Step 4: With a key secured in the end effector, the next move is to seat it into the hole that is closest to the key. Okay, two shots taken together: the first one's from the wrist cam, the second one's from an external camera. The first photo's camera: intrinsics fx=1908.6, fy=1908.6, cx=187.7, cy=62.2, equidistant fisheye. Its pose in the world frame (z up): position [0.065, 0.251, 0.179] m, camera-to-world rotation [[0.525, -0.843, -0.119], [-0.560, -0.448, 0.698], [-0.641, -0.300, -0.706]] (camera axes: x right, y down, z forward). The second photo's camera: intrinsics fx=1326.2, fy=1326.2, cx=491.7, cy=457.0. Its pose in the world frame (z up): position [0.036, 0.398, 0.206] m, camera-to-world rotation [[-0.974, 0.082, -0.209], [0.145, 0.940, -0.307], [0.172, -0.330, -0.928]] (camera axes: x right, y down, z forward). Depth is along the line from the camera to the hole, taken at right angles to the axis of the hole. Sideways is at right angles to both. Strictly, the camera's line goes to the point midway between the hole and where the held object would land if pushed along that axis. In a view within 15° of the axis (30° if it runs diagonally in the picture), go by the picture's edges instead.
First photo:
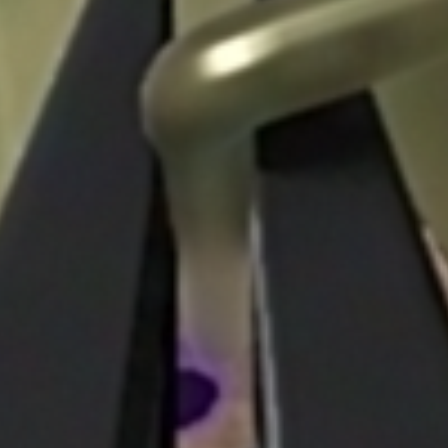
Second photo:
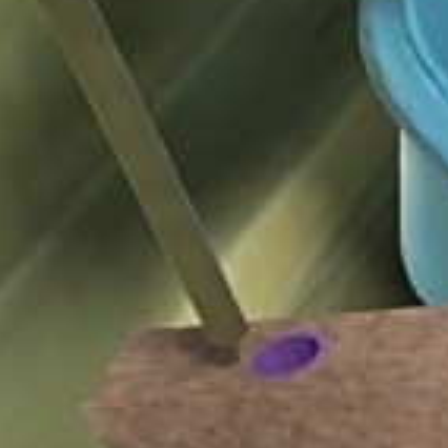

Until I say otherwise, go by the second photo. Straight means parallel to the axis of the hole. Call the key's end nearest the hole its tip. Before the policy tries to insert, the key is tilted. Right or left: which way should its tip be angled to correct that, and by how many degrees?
Left, 2 degrees

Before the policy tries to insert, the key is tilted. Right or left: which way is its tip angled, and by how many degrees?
Right, 2 degrees

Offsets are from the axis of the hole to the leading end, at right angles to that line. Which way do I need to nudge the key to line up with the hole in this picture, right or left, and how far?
Right, 5 mm

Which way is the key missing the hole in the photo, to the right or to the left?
It's missing it to the left.
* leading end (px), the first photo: (219, 334)
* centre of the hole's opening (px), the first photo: (172, 384)
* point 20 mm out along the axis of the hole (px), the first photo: (160, 364)
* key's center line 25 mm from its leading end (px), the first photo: (218, 278)
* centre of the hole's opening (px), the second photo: (287, 355)
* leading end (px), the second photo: (230, 334)
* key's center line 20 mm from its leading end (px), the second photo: (149, 173)
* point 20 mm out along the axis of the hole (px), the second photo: (220, 194)
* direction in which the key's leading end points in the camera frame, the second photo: [0.27, 0.73, 0.62]
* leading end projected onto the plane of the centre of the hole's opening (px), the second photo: (243, 364)
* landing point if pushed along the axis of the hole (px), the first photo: (220, 339)

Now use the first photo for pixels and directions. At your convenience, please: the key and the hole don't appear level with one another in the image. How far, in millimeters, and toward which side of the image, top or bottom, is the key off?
Toward the top, 3 mm

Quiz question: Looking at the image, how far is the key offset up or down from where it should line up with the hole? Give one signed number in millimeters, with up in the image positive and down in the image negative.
+3 mm
